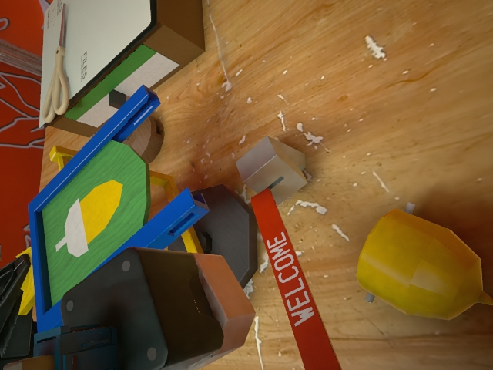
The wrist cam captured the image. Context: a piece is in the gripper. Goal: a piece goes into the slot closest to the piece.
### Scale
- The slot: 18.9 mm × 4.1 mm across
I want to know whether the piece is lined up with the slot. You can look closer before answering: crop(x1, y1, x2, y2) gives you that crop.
crop(220, 150, 340, 270)
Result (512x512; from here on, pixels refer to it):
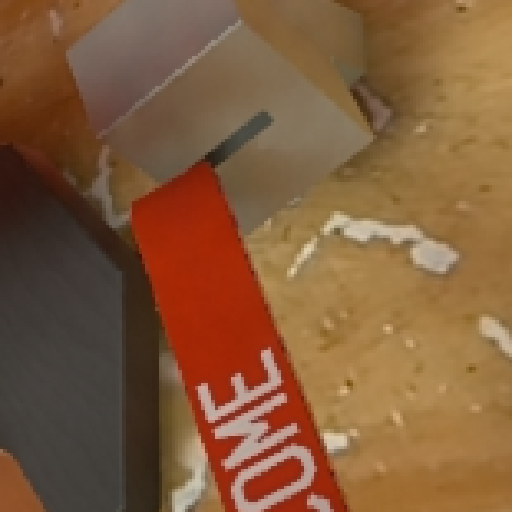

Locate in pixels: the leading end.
[169, 182]

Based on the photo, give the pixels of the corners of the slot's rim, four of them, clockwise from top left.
[185, 171], [263, 109], [275, 120], [198, 181]

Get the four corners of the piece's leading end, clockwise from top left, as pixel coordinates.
[128, 202], [205, 157], [210, 163], [133, 208]

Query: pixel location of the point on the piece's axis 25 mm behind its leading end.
[204, 281]

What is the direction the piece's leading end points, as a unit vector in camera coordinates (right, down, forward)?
[-0.22, -0.66, 0.72]

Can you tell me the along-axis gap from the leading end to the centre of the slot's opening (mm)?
3.1

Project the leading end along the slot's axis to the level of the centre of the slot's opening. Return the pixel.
[164, 171]

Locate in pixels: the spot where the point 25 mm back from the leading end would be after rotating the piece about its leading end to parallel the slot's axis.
[207, 279]

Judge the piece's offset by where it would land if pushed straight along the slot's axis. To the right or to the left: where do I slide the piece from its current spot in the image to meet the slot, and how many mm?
To the right, 13.1 mm

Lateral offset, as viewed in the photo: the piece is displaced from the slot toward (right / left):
Left

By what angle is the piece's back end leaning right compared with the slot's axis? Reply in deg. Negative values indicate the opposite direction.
-1.3

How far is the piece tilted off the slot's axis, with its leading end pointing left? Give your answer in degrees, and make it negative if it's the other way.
-1.3

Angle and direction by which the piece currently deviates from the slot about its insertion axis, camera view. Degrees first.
9.4° clockwise
